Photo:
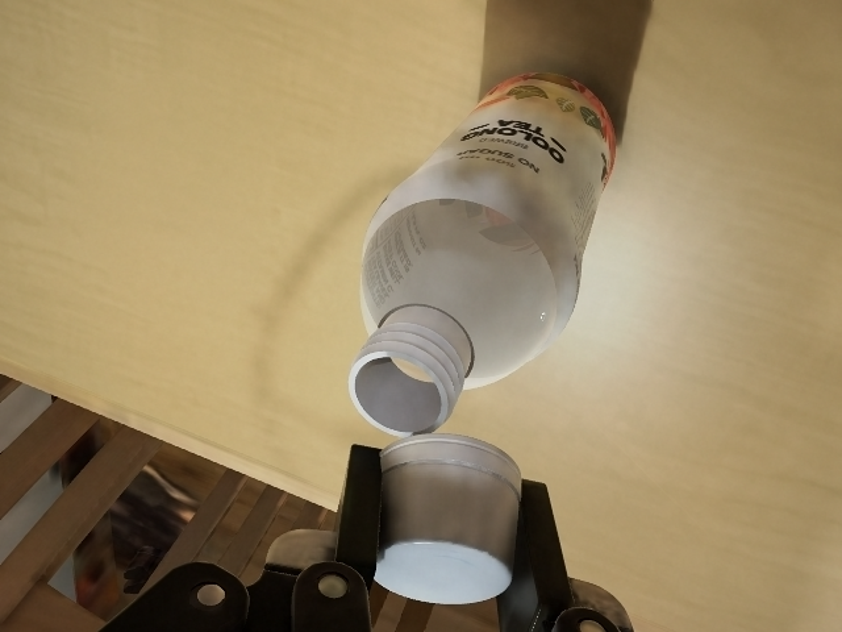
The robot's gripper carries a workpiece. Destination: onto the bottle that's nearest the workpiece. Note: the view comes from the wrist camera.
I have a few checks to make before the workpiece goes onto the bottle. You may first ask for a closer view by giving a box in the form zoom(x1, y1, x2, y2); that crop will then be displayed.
zoom(250, 230, 620, 600)
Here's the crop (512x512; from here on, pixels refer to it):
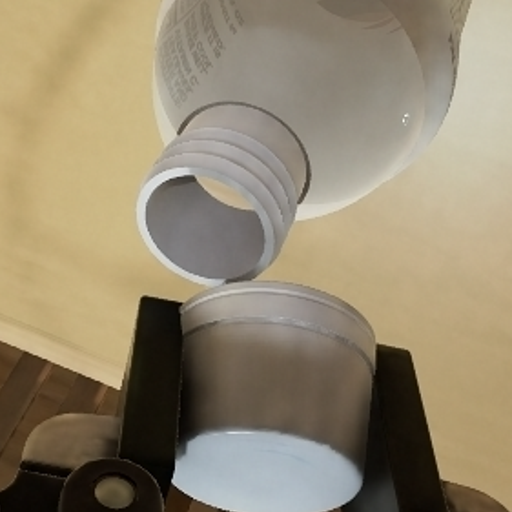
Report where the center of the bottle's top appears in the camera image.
(204, 229)
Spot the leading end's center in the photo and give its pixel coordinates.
(272, 337)
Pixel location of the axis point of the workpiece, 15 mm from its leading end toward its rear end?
(265, 425)
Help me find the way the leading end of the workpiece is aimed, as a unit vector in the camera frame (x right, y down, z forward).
[0.10, -0.72, 0.68]
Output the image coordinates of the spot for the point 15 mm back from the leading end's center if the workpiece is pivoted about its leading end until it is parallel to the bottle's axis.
(244, 405)
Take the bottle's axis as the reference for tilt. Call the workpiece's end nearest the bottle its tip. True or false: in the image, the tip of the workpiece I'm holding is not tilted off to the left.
False
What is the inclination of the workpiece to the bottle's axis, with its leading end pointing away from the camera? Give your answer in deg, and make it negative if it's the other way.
-11
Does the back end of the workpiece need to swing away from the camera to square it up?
No
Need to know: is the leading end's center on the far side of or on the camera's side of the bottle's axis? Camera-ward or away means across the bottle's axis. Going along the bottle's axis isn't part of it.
Far side
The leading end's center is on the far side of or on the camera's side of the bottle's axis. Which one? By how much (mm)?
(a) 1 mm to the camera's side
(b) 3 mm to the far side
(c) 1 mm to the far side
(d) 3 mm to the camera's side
b
